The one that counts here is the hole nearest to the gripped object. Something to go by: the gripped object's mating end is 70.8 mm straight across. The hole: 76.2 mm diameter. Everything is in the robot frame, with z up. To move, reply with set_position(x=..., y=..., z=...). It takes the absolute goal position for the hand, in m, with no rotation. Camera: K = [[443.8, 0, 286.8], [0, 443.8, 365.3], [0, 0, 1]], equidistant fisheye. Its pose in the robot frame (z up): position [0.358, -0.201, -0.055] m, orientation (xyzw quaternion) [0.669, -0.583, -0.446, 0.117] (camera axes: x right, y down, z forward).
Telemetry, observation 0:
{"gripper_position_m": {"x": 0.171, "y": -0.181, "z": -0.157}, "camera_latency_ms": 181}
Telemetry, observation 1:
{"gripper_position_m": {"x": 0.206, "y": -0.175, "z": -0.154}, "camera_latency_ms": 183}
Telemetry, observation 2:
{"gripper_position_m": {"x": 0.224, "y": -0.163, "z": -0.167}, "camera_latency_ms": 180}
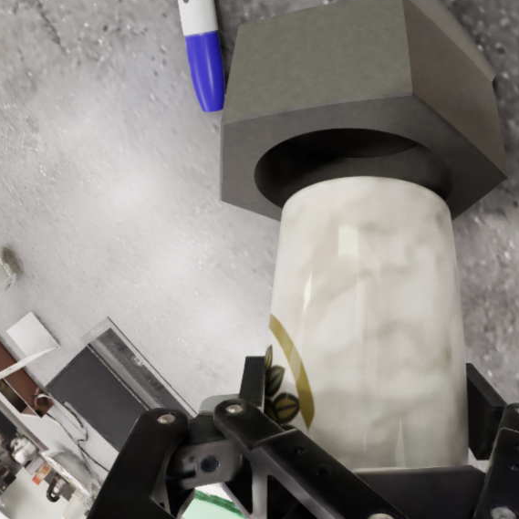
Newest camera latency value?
180 ms
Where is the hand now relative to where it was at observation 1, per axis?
{"x": 0.018, "y": 0.012, "z": -0.013}
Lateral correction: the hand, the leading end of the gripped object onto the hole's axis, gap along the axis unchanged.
set_position(x=0.230, y=-0.160, z=-0.161)
